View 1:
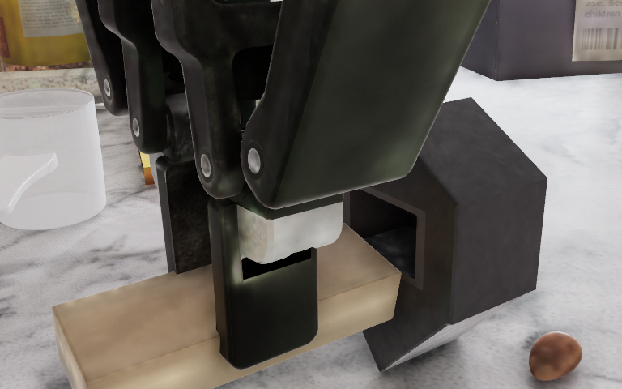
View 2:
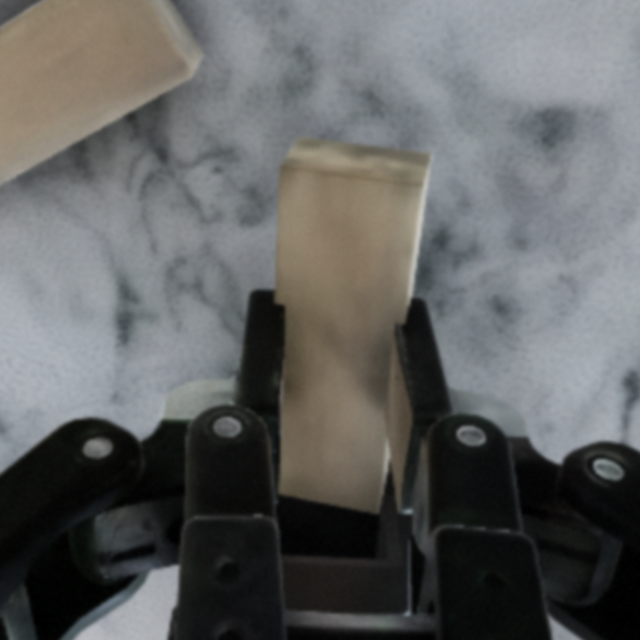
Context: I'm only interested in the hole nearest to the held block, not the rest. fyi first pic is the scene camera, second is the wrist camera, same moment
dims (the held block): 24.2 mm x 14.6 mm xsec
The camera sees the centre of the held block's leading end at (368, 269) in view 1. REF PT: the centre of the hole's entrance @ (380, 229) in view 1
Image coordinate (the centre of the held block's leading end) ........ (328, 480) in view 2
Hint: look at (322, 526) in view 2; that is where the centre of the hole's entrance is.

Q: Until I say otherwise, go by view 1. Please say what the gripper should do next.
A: Turn the held block 12° counterclockwise, as seen from its back end. Shift the held block 8.4 mm up in the image and 6.6 mm toward the camera. Then guide it straight in.
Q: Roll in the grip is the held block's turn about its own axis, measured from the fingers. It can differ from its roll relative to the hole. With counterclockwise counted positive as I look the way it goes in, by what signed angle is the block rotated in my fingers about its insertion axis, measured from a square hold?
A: -13°
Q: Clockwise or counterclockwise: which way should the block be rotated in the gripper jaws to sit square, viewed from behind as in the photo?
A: Counterclockwise
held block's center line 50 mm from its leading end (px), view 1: (186, 329)
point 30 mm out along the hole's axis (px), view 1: (278, 261)
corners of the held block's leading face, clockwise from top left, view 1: (344, 221), (402, 272), (393, 319), (338, 266)
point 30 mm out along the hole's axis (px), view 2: (330, 414)
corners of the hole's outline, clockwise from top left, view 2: (261, 494), (382, 500), (387, 560), (257, 553)
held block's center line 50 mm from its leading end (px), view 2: (346, 284)
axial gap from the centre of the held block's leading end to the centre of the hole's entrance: 2.9 mm
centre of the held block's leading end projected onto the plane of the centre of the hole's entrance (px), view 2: (327, 490)
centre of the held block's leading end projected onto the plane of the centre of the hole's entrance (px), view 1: (377, 266)
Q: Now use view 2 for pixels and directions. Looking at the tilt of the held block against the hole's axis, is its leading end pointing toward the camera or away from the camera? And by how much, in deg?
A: 0°
